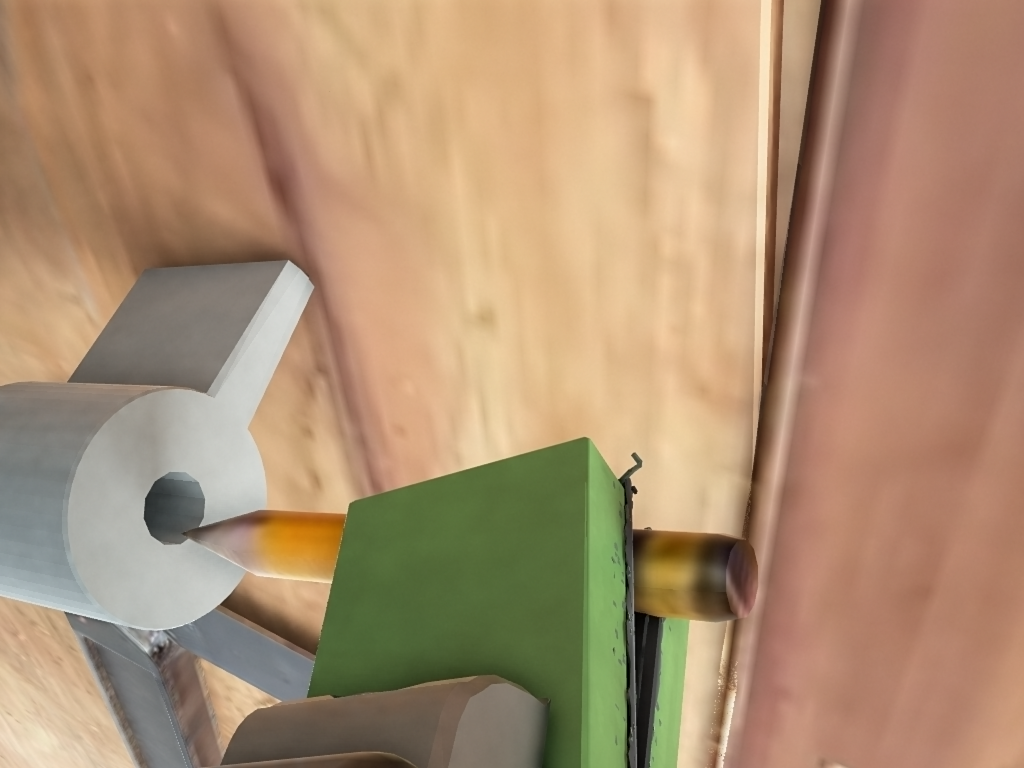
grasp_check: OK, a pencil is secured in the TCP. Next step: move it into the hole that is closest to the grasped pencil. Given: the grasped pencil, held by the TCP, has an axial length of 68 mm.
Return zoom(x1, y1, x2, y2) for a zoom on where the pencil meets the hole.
zoom(20, 368, 420, 768)
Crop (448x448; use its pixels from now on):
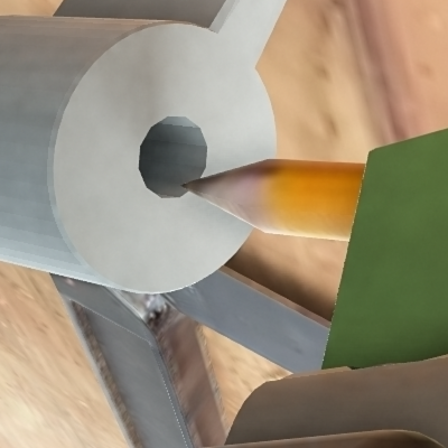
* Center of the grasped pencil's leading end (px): (180, 185)
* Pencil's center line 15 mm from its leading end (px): (285, 193)
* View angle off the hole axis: 38°
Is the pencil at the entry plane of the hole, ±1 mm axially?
No
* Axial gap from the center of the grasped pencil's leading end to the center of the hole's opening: 4.3 mm
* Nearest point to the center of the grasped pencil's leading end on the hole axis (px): (200, 160)
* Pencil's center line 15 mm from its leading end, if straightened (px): (281, 201)
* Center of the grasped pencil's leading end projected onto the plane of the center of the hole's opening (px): (154, 181)
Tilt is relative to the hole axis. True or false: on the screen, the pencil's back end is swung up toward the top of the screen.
True
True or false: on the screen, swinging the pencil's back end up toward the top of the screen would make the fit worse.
True
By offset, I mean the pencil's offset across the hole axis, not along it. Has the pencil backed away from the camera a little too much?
No
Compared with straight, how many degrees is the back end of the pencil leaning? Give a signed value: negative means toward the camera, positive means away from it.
+2°
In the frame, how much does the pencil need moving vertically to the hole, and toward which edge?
2.8 mm, toward the top edge
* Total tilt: 3°
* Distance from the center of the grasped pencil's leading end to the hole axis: 3.3 mm
